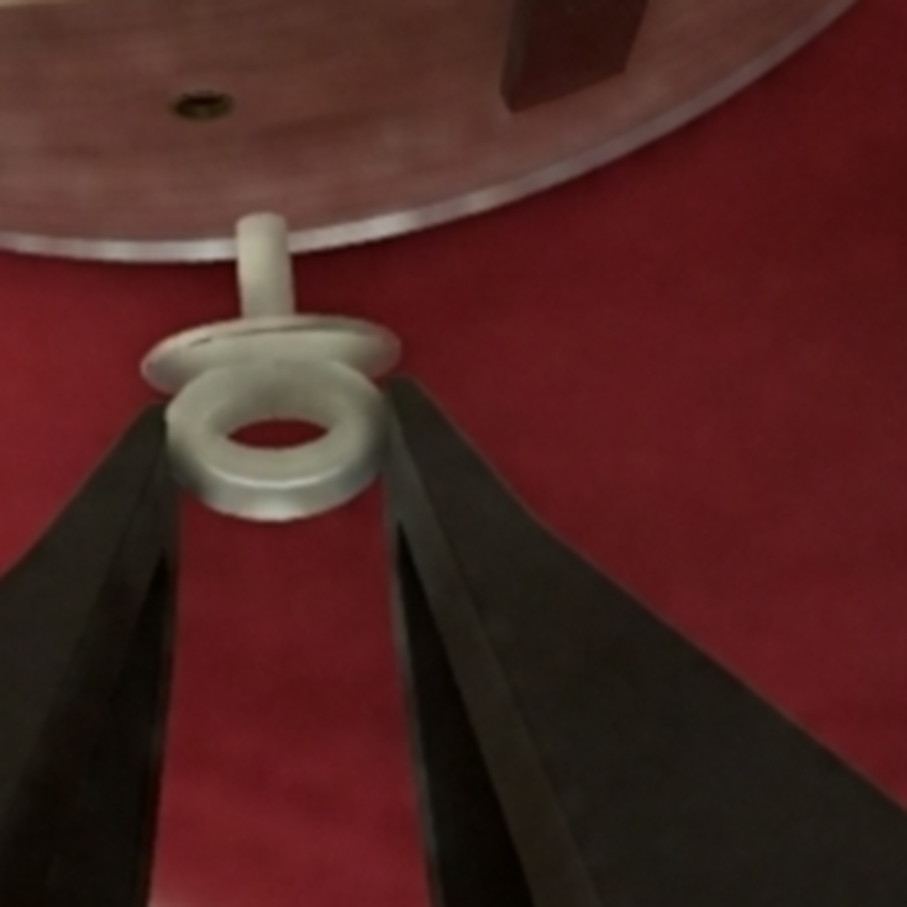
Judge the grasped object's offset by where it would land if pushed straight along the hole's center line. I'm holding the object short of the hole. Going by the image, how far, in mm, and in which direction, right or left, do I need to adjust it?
6.0 mm, left
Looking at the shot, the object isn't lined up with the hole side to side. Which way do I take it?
Left
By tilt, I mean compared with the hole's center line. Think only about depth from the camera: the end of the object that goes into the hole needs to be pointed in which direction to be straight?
Toward the camera
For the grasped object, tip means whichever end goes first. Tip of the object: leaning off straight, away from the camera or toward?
Away
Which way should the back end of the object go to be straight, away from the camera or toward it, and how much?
Away from the camera, 5 degrees.
